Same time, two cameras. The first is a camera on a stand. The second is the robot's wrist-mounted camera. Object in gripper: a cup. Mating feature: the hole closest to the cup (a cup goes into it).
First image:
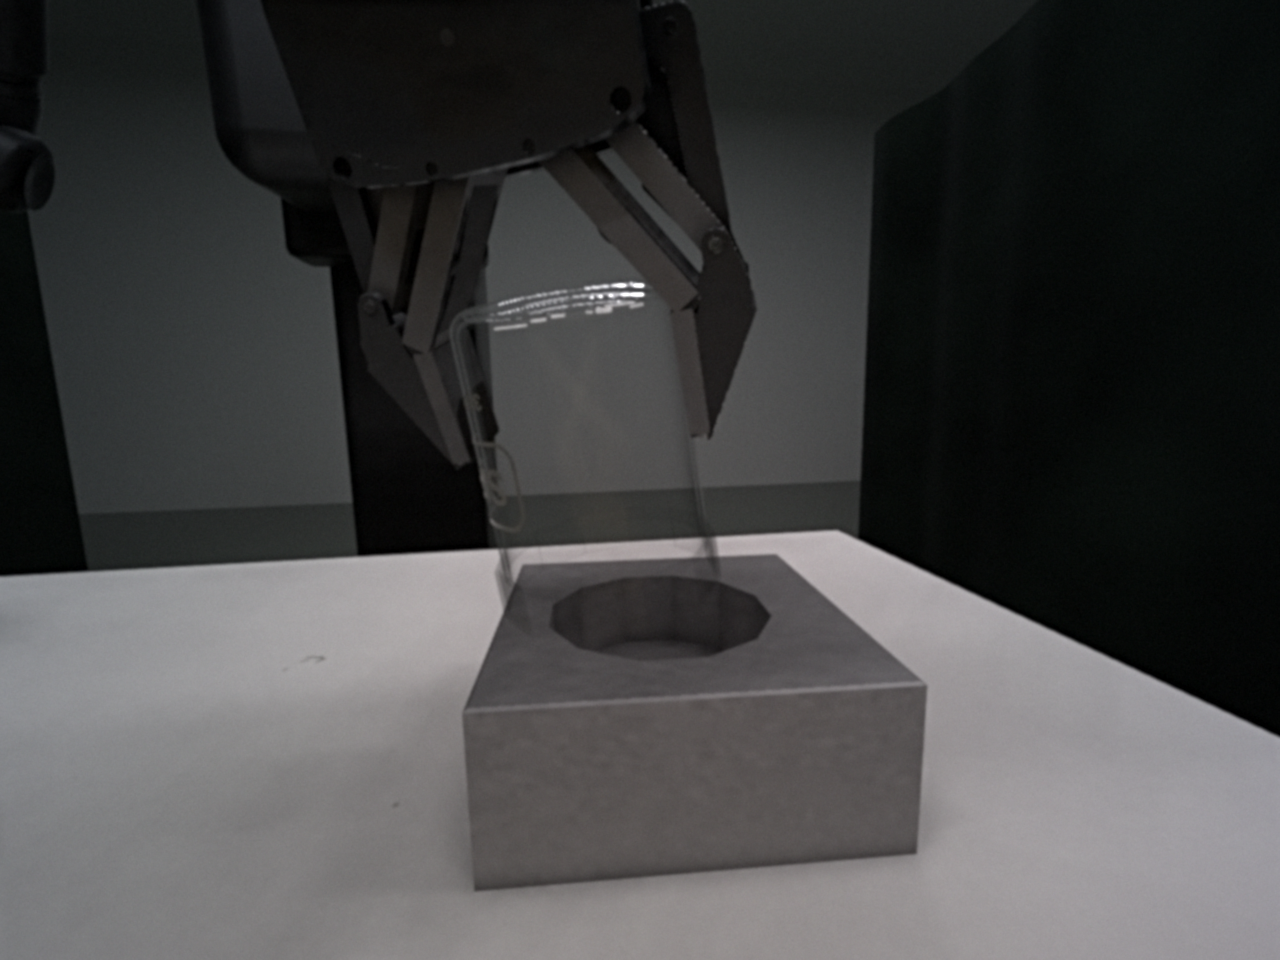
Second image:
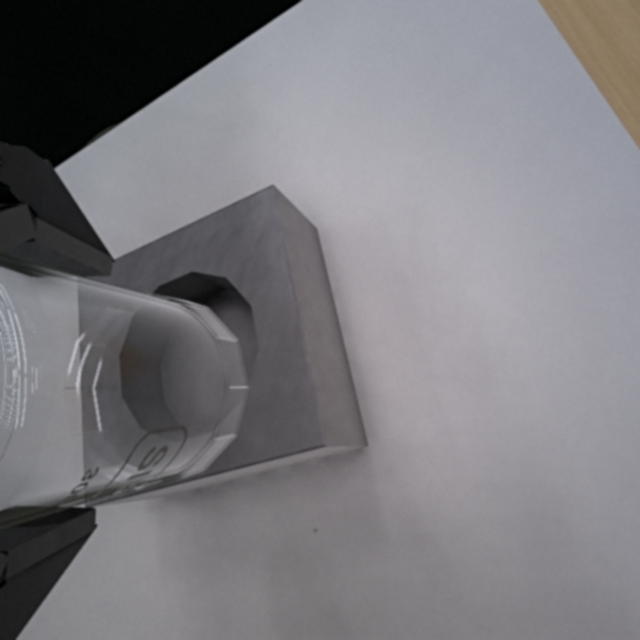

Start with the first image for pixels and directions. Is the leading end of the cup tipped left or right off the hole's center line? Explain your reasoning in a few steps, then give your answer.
Leading end at [612, 585]
50 mm back along its center line: [588, 448]
If it were straight, that would be at [609, 444]
The difference has a component of 19.7 px left
At about 2.96 px/mm, that's 19.7 / 2.96 = 6.7 mm
Its rear end leans asin(6.7 / 50) = 8° that way, so its leading end points right
Answer: Right
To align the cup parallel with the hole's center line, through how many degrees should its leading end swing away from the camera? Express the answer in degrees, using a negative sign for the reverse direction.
-6
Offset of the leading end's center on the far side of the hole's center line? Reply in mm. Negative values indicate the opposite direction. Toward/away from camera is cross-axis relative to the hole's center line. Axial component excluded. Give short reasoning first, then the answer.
The first image: leading end at [612, 585], hole at [658, 610]
The second image: leading end at [166, 387], hole at [183, 353]
Let g be the gap along the axis, d the offset away from the first image's camera, and s the offset to the right in the first image
s ≈ -16.0 mm
In the first image it looks 8.7 mm out along the axis: 0.93 g + 0.37 d + 0.02 s = 8.7
In the second image it looks 2.6 mm out along the axis: 0.66 g + 0.68 d + 0.32 s = 2.6
Solving: g = 8.4 mm, d = 3.2 mm
Answer: 3.2
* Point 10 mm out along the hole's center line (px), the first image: [658, 582]
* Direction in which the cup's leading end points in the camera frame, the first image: [0.15, 0.96, 0.25]
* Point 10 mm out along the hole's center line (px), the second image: [168, 349]
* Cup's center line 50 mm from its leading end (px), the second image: [74, 388]
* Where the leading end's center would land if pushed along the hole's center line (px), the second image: [179, 389]
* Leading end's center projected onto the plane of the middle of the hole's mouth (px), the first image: [613, 607]
